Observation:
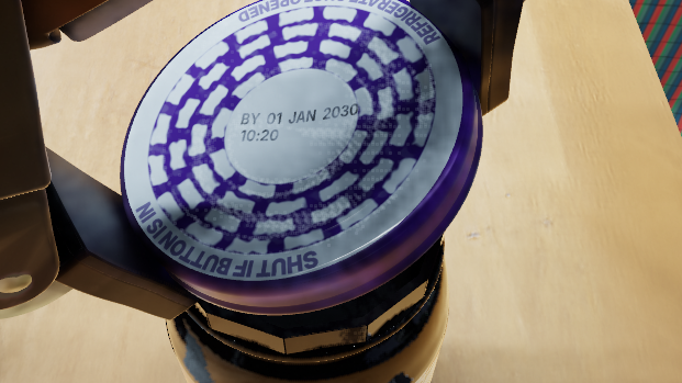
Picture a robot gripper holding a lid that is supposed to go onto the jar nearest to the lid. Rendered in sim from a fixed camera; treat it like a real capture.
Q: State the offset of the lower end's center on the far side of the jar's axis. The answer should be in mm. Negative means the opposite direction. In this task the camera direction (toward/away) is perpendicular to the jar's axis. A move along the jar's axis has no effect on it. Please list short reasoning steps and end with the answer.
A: Lower end at [304, 147], jar at [305, 207]
Gap along the axis ≈ 19.1 mm
Pushed straight on, it lands at [307, 208]
Its miss has a component of 0.9 px to the near side
Scale that way ≈ 3.79 px/mm
Offset = 0.9 / 3.79 = 0.2 mm
Answer: -0.2
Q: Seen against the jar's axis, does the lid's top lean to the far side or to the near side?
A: near side
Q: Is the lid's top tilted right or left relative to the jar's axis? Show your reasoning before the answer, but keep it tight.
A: Lower end at [304, 147]
10 mm back along its center line: [284, 114]
If it were straight, that would be at [302, 108]
The difference has a component of 17.7 px left
At about 5.79 px/mm, that's 17.7 / 5.79 = 3.1 mm
Its top leans asin(3.1 / 10) = 18° that way, so its lower end points right
Answer: left
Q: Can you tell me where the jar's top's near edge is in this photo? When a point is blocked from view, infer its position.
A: [312, 337]
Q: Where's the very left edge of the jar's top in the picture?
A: [157, 214]
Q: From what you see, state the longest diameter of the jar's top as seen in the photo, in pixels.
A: 288
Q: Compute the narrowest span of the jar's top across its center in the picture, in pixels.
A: 228
